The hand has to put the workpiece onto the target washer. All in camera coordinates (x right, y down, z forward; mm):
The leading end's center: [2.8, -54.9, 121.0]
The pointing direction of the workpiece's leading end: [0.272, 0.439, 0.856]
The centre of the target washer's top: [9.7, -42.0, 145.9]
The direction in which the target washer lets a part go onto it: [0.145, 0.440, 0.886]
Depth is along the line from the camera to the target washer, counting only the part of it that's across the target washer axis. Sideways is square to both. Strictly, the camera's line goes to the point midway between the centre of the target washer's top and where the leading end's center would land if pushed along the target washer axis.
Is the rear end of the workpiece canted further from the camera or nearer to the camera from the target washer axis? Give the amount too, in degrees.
further, 1°
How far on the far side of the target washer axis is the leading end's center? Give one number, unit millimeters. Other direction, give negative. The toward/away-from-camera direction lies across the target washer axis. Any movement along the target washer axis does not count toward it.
0.7
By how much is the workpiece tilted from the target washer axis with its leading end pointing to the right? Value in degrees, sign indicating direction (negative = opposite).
7
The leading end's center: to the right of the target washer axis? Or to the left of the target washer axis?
left
